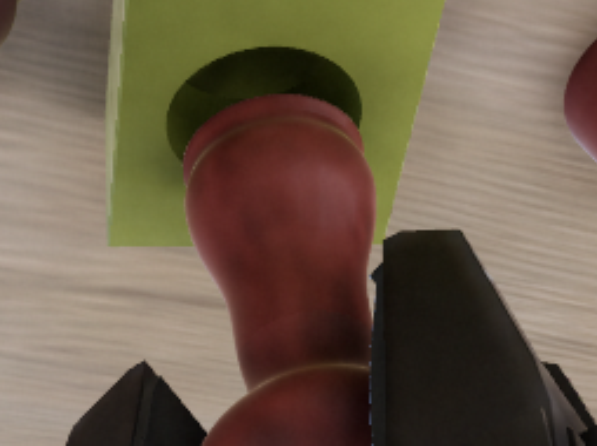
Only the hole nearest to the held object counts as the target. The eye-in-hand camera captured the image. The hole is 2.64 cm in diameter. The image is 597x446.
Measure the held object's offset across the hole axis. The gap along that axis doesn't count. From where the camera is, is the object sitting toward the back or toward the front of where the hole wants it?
back
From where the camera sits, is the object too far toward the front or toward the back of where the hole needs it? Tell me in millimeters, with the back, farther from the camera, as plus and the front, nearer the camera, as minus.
+4.6 mm
